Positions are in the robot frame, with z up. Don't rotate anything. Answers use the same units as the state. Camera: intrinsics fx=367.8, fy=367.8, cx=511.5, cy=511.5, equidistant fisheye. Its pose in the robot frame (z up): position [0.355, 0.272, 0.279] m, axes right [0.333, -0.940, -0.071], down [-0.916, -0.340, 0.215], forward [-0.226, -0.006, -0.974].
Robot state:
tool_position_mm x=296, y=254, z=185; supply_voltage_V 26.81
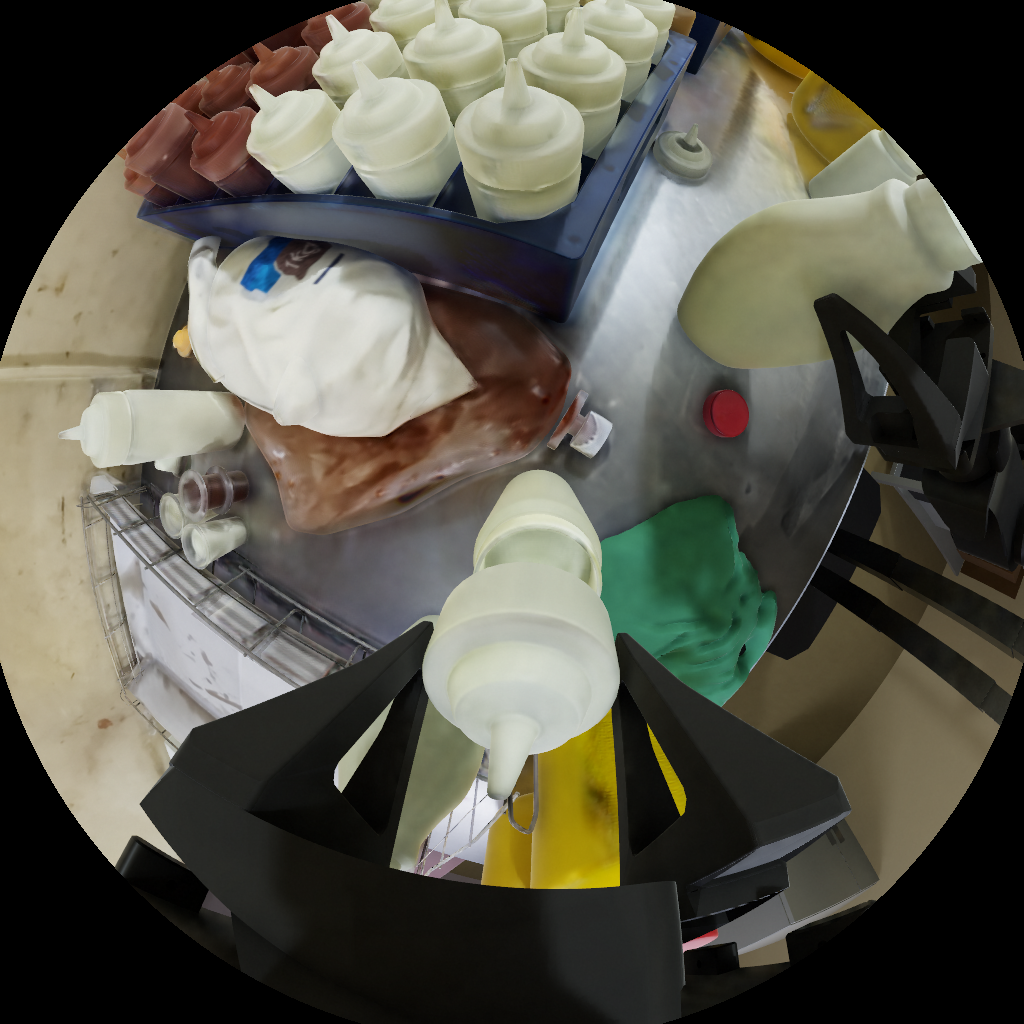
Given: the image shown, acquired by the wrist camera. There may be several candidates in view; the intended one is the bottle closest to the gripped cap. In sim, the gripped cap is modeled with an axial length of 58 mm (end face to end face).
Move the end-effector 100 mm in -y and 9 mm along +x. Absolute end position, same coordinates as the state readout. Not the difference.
x=305, y=154, z=185

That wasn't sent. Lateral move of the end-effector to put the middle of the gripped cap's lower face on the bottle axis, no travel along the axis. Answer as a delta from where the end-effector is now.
x=6, y=-2, z=0
